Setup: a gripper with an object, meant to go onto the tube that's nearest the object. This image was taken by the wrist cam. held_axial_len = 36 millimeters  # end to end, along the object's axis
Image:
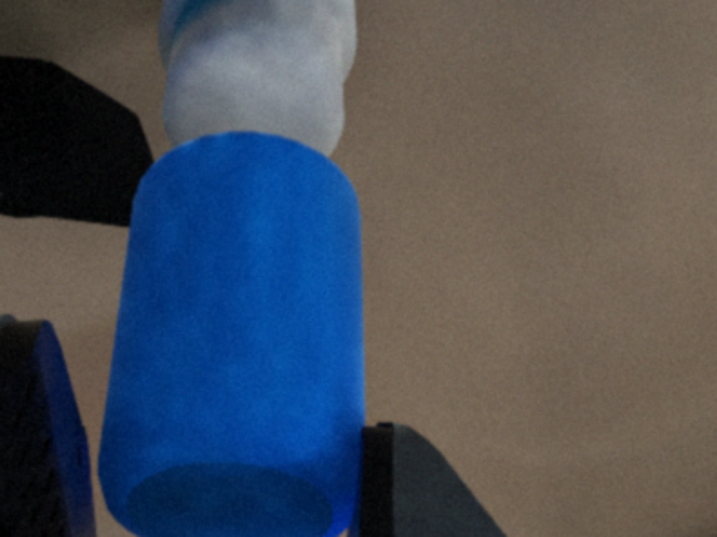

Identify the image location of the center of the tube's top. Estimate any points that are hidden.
[252, 123]
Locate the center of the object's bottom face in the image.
[246, 216]
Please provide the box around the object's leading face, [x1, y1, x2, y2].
[133, 130, 360, 289]
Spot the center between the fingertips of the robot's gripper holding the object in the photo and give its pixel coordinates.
[222, 436]
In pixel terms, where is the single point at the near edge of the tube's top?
[256, 41]
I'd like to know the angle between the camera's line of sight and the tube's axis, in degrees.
35°
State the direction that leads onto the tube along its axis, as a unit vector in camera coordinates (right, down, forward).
[0.05, -0.73, 0.68]
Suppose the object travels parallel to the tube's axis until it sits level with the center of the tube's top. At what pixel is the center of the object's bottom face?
[251, 125]
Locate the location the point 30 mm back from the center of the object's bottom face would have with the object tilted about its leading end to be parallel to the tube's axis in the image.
[234, 436]
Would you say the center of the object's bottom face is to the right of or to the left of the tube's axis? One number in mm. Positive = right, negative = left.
-0.1
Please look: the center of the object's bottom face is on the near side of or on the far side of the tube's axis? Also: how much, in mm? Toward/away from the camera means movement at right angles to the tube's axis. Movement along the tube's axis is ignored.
Far side, 0.4 mm
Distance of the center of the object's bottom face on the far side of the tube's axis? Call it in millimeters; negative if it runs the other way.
+0.4
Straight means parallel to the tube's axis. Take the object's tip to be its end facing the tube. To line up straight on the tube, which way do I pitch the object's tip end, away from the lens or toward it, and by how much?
Away from the lens, 6°
